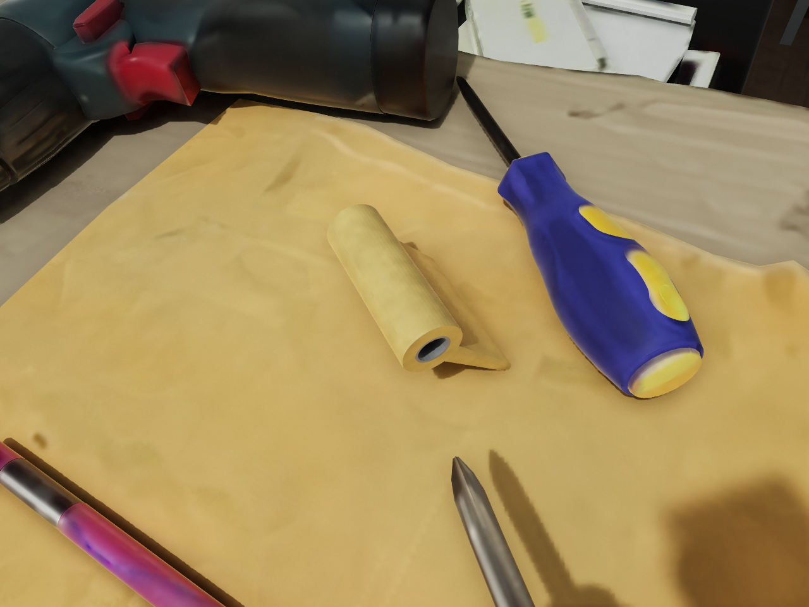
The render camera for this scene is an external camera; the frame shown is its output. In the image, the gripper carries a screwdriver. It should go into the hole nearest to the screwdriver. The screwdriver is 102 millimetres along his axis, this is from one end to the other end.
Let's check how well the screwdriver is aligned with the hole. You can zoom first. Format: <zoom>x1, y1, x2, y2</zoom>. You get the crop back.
<zoom>300, 287, 620, 607</zoom>
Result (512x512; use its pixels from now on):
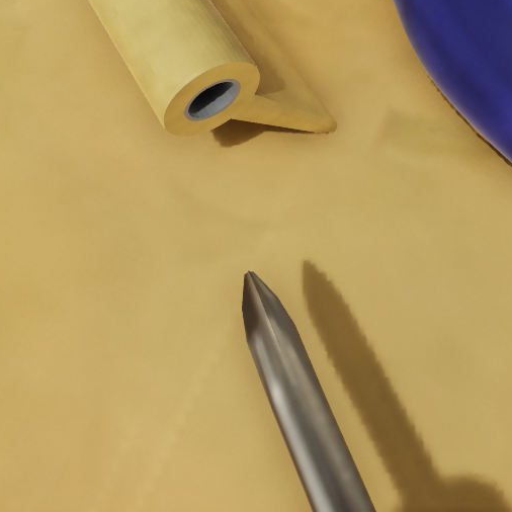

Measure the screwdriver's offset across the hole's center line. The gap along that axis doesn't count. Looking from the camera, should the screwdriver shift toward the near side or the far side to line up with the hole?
Far side

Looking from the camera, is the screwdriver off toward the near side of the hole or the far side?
Near side
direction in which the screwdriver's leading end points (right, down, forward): [-0.25, -0.64, 0.73]
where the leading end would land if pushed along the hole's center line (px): [152, 111]
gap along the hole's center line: 25.9 mm
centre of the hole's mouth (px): [212, 100]

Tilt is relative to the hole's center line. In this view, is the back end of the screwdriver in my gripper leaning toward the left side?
Yes
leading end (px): [248, 273]

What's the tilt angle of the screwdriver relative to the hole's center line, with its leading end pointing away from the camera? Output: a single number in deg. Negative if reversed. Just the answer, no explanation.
12

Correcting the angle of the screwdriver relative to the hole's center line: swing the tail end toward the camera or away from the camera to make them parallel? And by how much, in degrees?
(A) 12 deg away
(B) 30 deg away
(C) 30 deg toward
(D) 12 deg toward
A
